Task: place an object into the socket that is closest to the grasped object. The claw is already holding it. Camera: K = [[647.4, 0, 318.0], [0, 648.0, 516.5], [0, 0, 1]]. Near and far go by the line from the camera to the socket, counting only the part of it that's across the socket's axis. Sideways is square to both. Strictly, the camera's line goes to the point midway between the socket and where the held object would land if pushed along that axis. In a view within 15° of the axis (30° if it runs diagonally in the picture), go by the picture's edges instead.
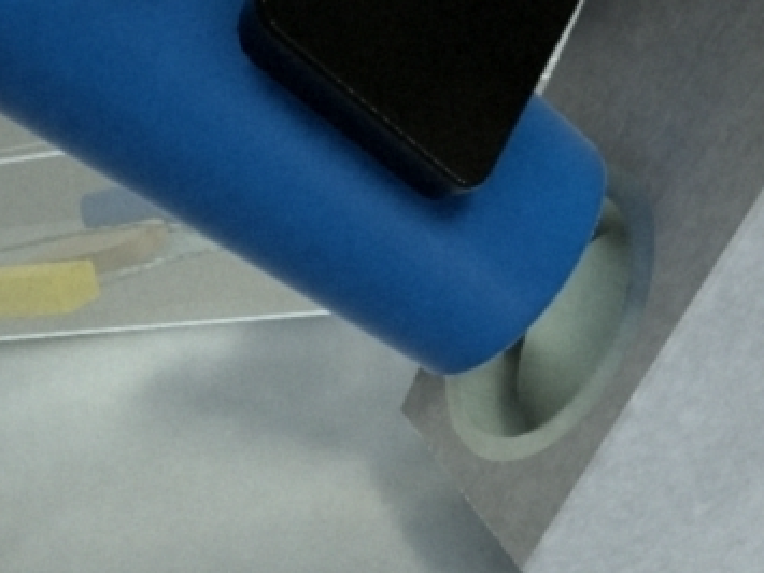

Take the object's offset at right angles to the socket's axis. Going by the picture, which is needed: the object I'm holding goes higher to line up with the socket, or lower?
lower
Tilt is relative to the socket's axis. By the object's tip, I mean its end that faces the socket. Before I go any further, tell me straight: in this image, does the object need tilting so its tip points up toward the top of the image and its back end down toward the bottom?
Yes
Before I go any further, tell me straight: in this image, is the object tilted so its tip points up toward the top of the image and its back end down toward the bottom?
No
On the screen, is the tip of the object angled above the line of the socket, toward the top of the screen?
No
